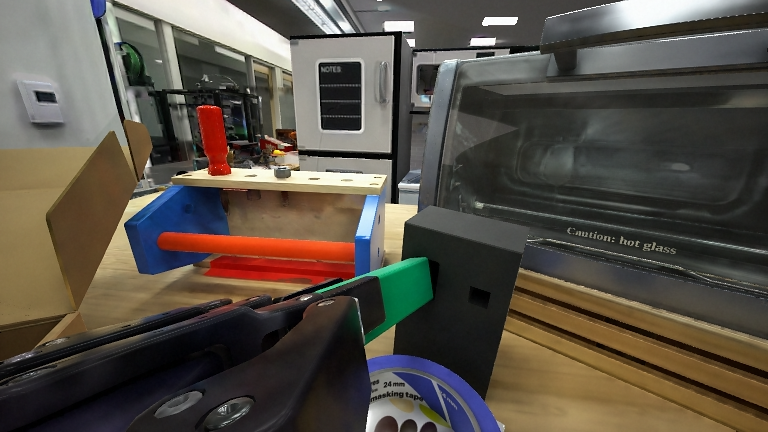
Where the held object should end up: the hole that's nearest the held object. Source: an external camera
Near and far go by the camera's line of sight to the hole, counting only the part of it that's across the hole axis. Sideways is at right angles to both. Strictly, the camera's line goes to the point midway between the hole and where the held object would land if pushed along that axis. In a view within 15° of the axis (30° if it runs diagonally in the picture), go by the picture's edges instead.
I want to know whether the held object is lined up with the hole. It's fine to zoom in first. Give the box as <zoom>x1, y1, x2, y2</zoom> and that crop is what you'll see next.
<zoom>360, 220, 480, 340</zoom>
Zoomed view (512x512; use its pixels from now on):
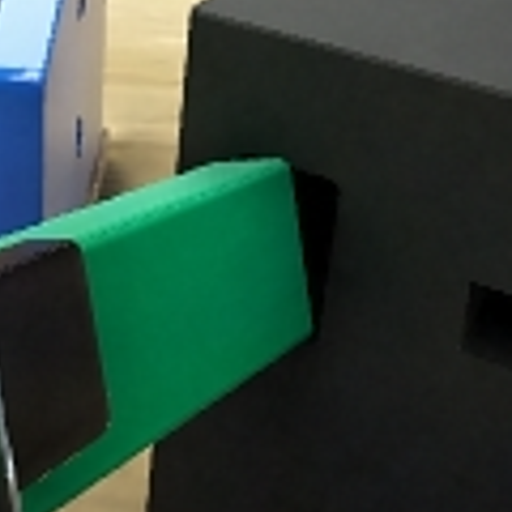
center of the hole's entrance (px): [277, 249]
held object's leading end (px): [260, 248]
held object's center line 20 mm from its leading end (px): [199, 278]
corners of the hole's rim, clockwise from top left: [237, 150], [341, 183], [317, 348], [219, 310]
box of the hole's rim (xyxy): [219, 150, 341, 348]
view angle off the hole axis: 37°
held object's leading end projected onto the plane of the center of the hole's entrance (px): [268, 238]
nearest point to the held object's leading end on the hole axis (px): [268, 260]
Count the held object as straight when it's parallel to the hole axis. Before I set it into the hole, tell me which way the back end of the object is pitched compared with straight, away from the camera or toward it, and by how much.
Toward the camera by 9°
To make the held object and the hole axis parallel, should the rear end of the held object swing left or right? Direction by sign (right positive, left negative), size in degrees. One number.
10
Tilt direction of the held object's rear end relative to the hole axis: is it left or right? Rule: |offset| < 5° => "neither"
left
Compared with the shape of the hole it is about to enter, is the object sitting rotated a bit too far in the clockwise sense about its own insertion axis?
No
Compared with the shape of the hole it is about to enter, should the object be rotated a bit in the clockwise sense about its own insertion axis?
Yes
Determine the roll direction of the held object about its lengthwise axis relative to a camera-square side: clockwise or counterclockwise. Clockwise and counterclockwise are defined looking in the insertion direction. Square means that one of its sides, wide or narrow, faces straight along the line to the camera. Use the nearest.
clockwise
